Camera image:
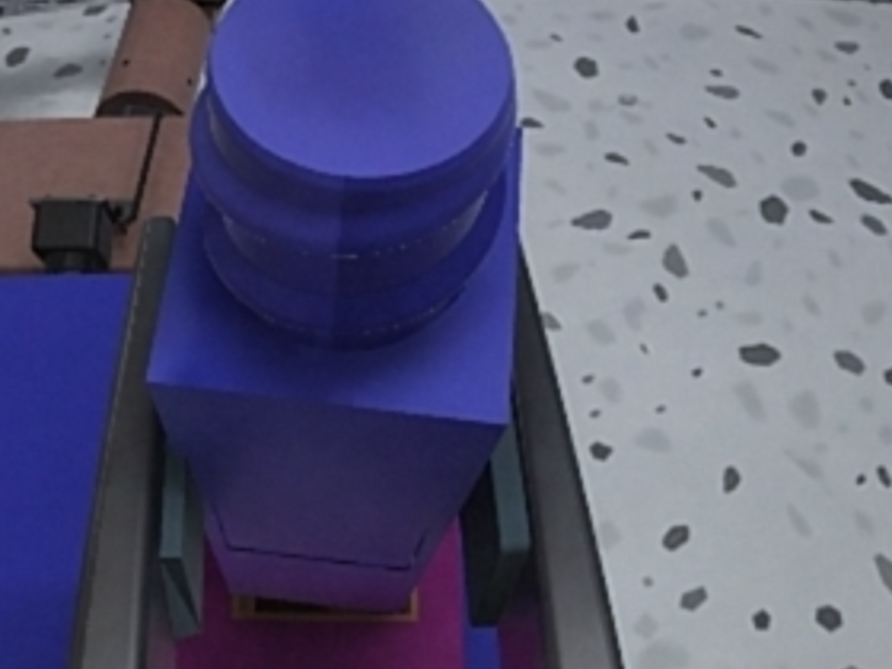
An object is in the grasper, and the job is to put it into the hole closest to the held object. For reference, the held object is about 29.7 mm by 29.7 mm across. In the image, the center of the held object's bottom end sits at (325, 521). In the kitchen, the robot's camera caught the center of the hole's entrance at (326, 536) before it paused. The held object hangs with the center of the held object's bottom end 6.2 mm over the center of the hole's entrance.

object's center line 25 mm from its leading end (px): (328, 482)
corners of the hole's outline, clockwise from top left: (248, 464), (408, 466), (410, 614), (238, 612)
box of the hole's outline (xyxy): [238, 464, 410, 614]
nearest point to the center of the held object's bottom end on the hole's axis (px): (325, 520)
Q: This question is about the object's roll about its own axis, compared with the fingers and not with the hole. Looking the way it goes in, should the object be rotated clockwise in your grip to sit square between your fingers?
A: No
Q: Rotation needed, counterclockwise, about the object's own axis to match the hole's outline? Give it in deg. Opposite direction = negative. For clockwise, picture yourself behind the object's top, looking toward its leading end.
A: 5.7
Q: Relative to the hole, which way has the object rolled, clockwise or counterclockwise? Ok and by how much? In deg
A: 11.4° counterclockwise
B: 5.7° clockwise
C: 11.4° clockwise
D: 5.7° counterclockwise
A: B
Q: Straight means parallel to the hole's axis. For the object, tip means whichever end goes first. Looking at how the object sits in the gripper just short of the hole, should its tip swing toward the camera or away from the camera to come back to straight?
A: Its tip should swing 14.0° toward the camera.
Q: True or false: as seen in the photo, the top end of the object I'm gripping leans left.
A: False
